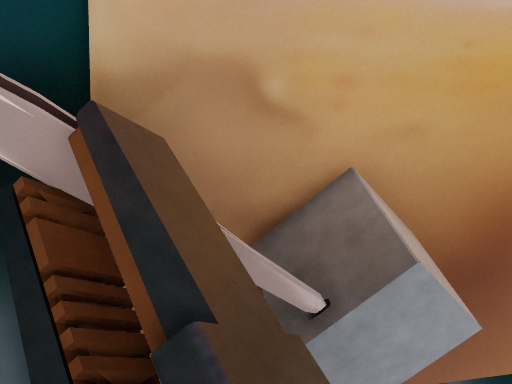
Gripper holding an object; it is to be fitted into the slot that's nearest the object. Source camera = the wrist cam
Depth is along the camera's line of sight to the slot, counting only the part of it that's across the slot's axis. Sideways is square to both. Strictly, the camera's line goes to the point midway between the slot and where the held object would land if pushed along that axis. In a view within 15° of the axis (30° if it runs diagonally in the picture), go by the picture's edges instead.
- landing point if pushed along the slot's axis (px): (327, 313)
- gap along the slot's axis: 3.7 mm
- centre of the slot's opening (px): (318, 309)
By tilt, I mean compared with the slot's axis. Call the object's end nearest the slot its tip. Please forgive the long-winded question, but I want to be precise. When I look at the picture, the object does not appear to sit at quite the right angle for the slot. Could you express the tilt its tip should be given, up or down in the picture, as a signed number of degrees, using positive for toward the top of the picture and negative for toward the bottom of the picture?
-4°
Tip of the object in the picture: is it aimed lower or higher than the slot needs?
higher
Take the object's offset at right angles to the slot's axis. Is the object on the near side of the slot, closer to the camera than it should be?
Yes
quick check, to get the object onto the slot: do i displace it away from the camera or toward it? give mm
away from the camera, 3.0 mm
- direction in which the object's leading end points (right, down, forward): [0.61, 0.46, 0.65]
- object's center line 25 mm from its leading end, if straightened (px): (255, 257)
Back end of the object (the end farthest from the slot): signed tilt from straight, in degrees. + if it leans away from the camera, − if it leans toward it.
-4°
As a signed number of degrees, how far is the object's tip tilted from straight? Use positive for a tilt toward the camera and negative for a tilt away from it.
-4°
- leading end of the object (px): (319, 306)
